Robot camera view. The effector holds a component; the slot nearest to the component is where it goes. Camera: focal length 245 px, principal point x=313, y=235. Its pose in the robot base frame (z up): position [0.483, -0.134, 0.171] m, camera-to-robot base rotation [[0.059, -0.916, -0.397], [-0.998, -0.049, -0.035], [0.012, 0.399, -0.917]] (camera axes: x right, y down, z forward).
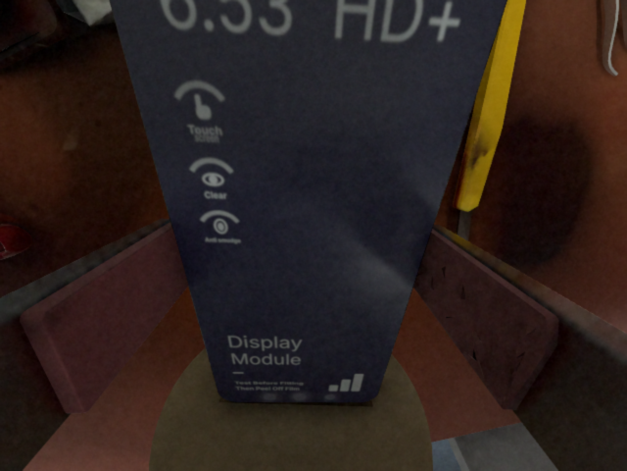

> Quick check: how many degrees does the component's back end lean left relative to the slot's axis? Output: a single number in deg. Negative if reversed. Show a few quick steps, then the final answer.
Leading end at x=298, y=395
50 mm back along its center line: x=301, y=325
If it were straight, that would be at x=303, y=314
The difference has a component of 1.6 px left
At about 2.51 px/mm, that's 1.6 / 2.51 = 0.6 mm
Its back end leans asin(0.6 / 50) = 1° that way, so its leading end points right
Answer: 1
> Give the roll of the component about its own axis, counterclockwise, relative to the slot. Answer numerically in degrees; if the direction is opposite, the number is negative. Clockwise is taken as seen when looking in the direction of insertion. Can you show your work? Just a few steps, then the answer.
Across its leading end, its midline runs from x=230, y=394 to x=366, y=395
Matched to the slot, that would run from x=230, y=393 to x=366, y=396
So it's rolled about 1° counterclockwise
Answer: 1
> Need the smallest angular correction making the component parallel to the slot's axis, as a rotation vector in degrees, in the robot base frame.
[0, 7, -1]
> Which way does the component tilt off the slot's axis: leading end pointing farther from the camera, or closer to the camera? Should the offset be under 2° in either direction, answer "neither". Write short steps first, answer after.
If it were straight, the component would be seen about 33° from end-on
It's seen about 27° from end-on
Its back end leans 33 - 27 = 6° closer to the camera, so its leading end points farther from the camera
Answer: farther
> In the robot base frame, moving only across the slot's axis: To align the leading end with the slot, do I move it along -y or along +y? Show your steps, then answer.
Move right ≈ -0.8 mm, along [0.00, -1.00, 0.01]
Move farther from the camera ≈ 1.8 mm, along [0.00, -0.01, -1.00]
y: -0.8 × -1.0 + 1.8 × -0.01 = 0.8 mm
Answer: +y
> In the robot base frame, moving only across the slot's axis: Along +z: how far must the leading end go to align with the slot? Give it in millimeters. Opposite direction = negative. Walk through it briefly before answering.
Move right ≈ -0.8 mm, along [0.00, -1.00, 0.01]
Move farther from the camera ≈ 1.8 mm, along [0.00, -0.01, -1.00]
z: -0.8 × 0.01 + 1.8 × -1.0 = -1.8 mm
Answer: -1.8
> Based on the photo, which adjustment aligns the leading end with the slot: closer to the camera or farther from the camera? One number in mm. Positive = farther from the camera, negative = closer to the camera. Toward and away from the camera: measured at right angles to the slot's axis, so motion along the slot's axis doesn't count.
1.8
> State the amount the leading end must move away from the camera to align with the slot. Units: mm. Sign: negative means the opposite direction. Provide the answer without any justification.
1.8
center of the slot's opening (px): x=297, y=396
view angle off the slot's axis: 33°
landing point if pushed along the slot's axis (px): x=298, y=399
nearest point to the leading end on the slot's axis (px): x=297, y=391
